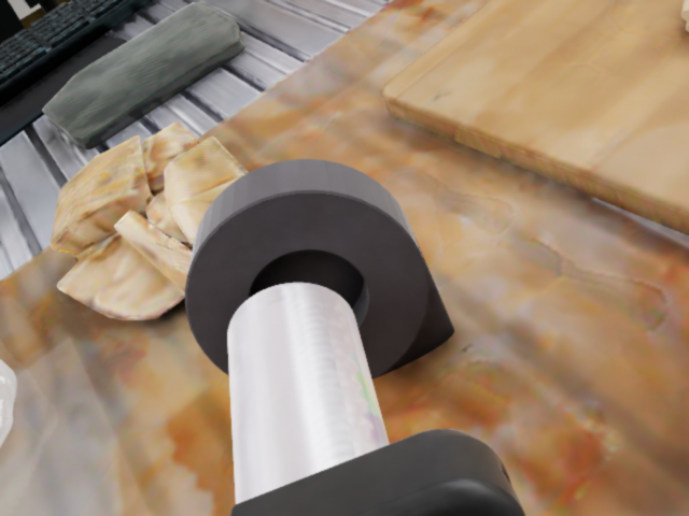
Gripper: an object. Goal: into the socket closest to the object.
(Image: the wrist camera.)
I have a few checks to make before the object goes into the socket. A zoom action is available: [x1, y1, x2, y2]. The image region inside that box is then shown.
[110, 120, 500, 510]
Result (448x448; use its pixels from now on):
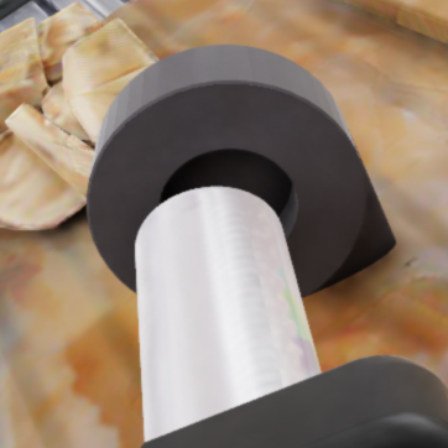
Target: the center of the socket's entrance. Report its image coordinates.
(228, 210)
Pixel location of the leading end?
(209, 242)
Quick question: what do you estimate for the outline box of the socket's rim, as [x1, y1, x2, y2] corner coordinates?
[158, 148, 297, 267]
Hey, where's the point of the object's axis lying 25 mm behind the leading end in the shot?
(220, 308)
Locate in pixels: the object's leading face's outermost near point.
(205, 184)
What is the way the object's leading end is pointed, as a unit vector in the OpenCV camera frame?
[-0.16, -0.59, 0.79]
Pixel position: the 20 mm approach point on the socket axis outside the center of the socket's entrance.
(232, 247)
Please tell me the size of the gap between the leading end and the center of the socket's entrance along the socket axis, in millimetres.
24 mm
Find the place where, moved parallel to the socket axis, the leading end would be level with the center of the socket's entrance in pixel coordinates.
(207, 196)
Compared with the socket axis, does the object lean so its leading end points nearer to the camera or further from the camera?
Nearer
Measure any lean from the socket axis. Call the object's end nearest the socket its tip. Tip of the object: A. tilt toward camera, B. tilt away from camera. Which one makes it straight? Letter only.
B
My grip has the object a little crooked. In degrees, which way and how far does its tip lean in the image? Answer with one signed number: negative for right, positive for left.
4°
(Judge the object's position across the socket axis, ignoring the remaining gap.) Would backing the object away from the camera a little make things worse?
No
